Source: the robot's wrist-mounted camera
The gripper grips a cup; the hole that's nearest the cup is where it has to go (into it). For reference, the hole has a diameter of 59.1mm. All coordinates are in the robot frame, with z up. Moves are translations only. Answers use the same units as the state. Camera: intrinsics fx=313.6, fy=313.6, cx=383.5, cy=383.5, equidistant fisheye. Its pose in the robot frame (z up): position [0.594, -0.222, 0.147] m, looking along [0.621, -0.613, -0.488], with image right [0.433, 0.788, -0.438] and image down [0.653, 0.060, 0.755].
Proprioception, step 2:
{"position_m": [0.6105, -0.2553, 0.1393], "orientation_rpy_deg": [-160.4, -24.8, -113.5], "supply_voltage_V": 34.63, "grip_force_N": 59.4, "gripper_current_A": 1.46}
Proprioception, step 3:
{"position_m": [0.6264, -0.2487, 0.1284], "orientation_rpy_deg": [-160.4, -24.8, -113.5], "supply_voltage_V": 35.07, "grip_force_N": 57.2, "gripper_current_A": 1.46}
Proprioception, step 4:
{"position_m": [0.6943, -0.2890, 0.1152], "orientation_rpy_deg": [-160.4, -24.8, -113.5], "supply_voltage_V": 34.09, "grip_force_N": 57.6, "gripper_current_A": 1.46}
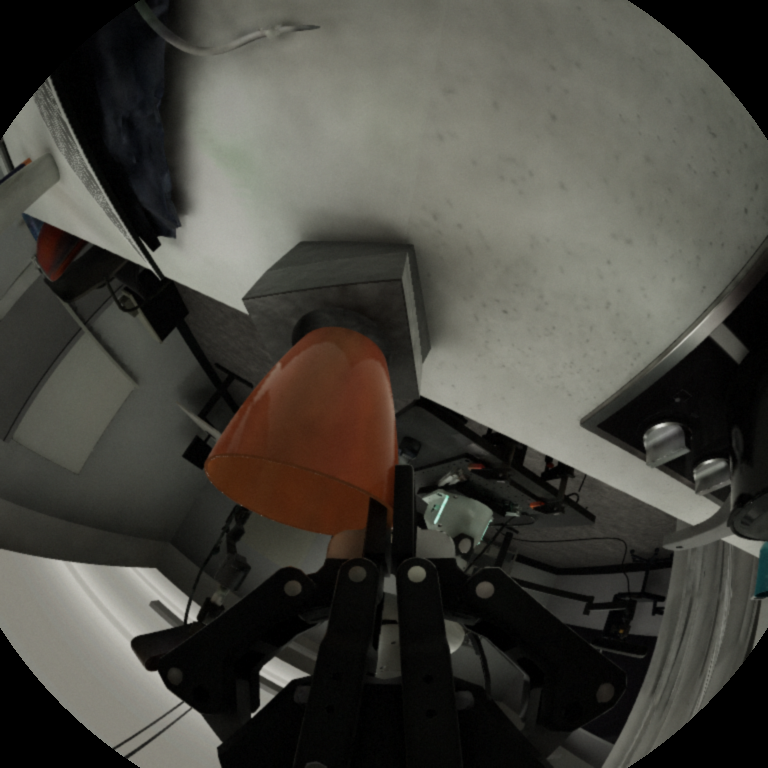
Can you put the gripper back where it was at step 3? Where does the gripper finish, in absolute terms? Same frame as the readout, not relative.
[0.6264, -0.2487, 0.1284]
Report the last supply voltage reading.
34.09 V
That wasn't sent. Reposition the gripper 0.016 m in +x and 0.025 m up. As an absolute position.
[0.7103, -0.2890, 0.1402]
